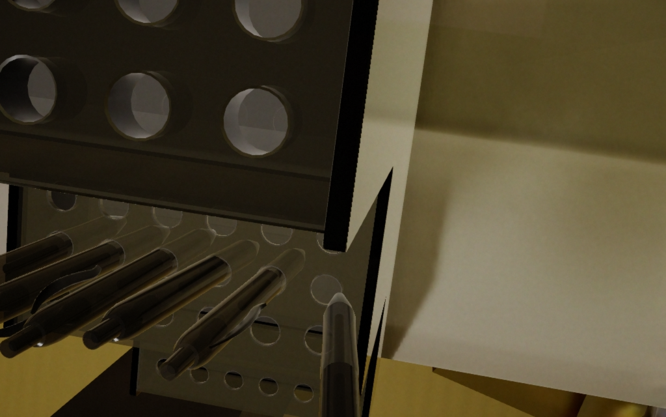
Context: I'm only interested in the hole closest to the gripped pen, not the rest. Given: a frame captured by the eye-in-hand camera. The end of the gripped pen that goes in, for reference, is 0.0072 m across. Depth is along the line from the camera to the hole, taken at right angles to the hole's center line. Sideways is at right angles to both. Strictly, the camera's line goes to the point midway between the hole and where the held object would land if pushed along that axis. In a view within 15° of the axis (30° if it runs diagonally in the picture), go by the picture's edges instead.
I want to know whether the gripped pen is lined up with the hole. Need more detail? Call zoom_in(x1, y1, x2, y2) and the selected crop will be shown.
zoom_in(280, 250, 380, 350)
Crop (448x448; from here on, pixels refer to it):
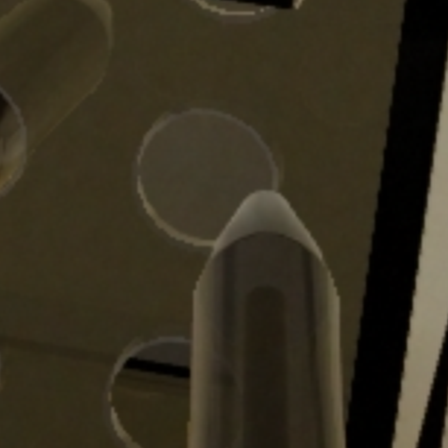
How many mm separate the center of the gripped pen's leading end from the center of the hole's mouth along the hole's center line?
6.3 mm
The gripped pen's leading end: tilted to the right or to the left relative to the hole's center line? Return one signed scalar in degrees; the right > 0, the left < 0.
-10
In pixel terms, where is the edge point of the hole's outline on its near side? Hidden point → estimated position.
(234, 122)
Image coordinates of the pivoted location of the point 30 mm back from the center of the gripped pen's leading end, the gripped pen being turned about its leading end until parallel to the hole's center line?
(209, 328)
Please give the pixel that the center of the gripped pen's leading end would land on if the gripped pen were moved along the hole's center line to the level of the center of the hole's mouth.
(275, 185)
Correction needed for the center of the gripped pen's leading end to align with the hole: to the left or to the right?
Left
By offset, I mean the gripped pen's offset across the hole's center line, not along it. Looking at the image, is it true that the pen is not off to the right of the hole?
No
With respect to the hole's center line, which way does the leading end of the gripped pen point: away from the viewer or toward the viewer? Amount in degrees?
Toward, 4 degrees
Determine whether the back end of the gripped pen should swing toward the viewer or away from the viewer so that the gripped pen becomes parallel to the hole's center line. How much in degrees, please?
Toward, 4 degrees
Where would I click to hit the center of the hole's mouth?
(204, 181)
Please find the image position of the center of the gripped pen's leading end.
(265, 207)
